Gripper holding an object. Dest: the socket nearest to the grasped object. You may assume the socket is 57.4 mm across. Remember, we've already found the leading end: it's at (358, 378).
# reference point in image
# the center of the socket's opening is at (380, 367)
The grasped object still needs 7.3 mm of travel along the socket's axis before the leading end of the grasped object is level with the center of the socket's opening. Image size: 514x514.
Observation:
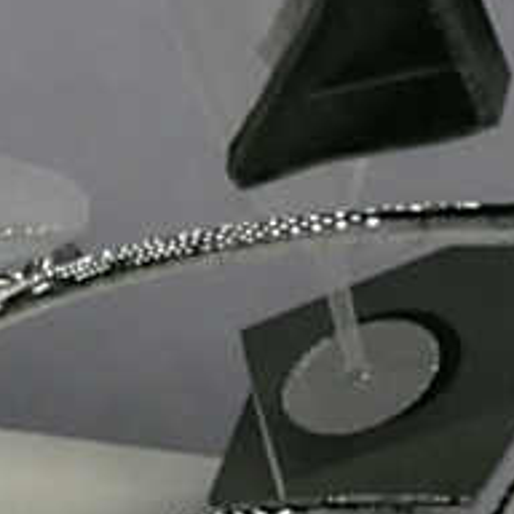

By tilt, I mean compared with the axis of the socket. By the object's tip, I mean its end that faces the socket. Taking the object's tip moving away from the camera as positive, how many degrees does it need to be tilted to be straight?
5.1°
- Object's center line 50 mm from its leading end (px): (337, 292)
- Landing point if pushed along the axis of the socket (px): (359, 389)
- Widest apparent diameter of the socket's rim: 164 px
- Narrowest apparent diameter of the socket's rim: 108 px

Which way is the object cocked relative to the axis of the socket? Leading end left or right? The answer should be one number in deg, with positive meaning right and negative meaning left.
5.5

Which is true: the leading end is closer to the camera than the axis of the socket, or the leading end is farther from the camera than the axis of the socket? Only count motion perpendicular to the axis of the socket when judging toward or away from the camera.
Closer

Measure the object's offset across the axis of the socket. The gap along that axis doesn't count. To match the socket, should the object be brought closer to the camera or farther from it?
Farther
